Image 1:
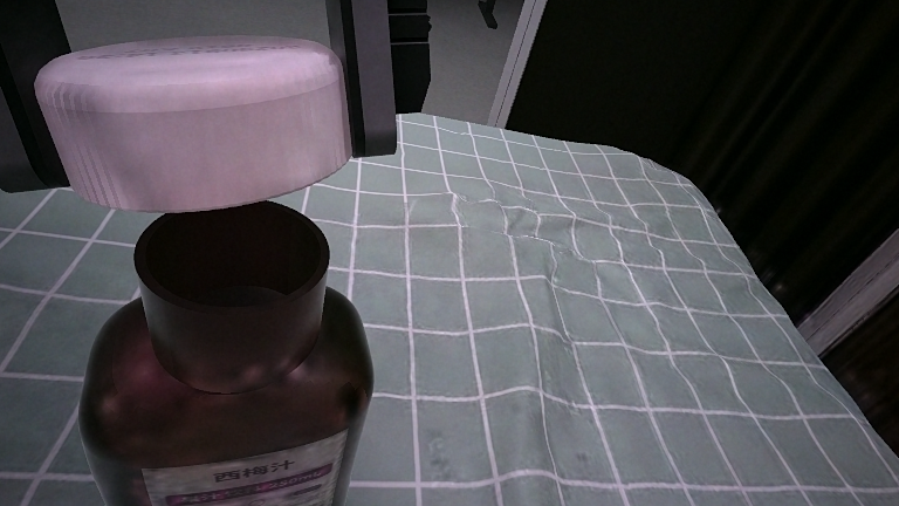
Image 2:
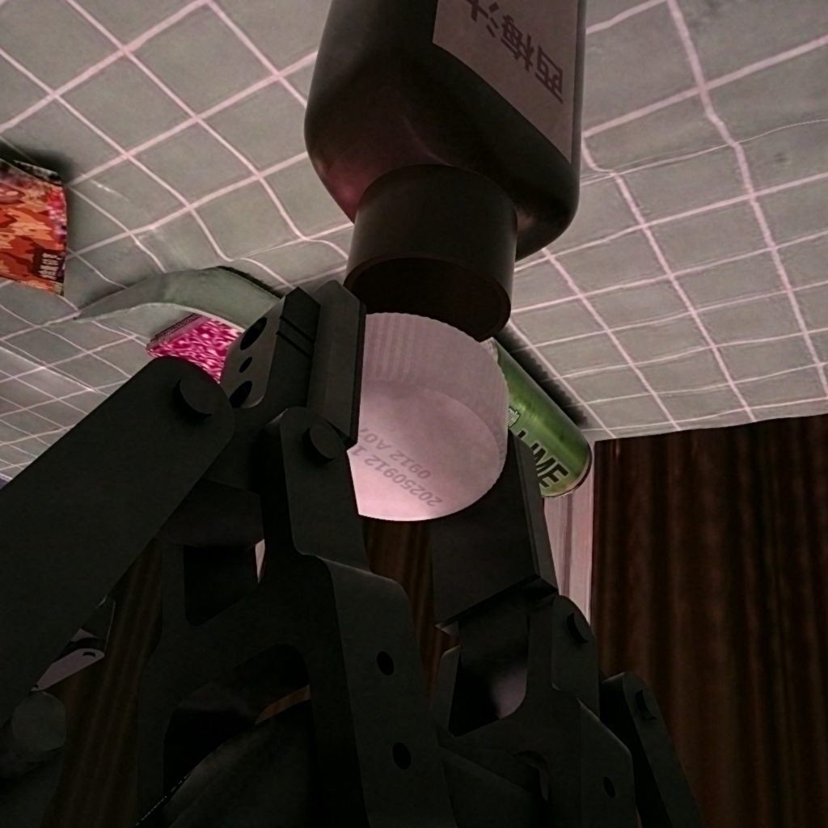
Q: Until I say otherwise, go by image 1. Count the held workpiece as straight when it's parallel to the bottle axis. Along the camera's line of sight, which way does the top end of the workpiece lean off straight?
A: Away from the camera
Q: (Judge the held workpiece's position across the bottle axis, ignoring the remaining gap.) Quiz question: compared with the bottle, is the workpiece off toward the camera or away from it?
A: Toward it
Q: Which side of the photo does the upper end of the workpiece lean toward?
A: The left.
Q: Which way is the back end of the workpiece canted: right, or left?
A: It's canted left.
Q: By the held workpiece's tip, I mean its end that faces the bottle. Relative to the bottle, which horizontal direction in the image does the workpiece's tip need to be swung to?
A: Left
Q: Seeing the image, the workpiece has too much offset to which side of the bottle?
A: The left
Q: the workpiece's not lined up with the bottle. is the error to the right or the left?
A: to the left
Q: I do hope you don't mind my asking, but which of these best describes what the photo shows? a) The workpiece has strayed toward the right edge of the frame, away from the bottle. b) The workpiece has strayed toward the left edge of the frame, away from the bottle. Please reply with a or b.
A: b
